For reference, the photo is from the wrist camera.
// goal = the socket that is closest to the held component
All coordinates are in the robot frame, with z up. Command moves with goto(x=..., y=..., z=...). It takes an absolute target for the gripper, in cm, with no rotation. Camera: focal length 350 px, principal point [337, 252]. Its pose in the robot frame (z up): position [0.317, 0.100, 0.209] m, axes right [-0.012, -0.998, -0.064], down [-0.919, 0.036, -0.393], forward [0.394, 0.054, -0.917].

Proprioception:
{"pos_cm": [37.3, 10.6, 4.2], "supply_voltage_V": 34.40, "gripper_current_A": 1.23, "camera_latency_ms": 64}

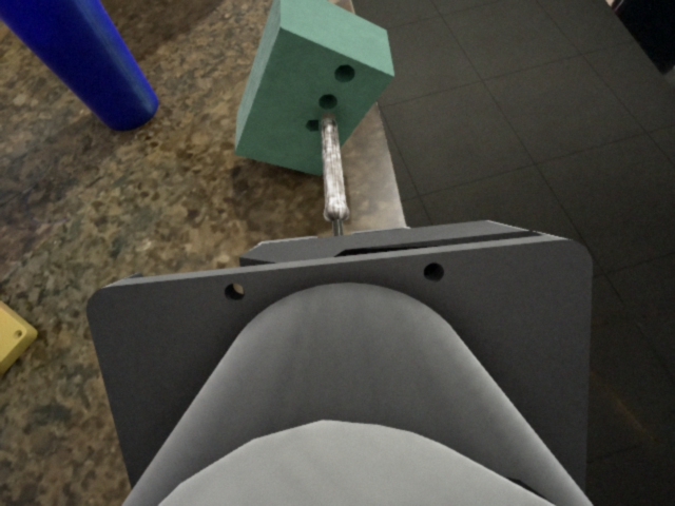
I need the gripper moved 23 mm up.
goto(x=37.3, y=10.6, z=6.5)

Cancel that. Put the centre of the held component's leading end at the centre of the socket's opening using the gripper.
goto(x=37.7, y=10.5, z=4.9)
